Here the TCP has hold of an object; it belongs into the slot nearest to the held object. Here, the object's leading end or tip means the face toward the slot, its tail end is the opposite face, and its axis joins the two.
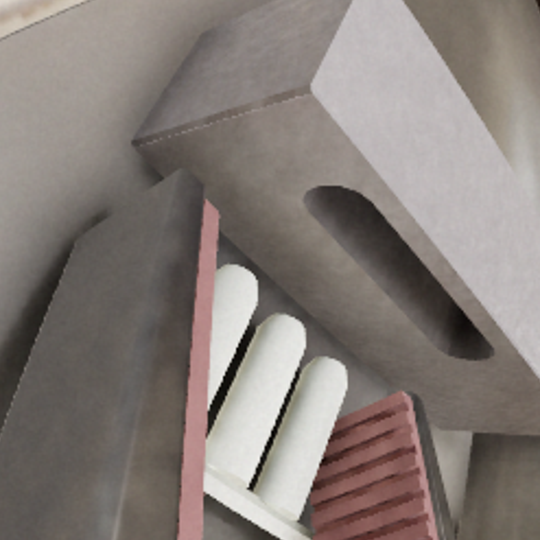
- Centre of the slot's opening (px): [410, 286]
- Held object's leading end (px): [263, 300]
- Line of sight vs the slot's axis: 62°
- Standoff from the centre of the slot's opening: 8.7 mm
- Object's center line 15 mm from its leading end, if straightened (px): [227, 383]

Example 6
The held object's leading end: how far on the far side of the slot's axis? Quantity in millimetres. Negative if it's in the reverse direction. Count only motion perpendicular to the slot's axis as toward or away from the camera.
6.0

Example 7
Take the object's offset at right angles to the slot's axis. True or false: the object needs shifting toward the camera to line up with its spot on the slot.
True

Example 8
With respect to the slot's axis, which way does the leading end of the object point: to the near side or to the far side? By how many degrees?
Far side, 6°

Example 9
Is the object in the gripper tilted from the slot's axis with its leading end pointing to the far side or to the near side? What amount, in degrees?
Far side, 6°
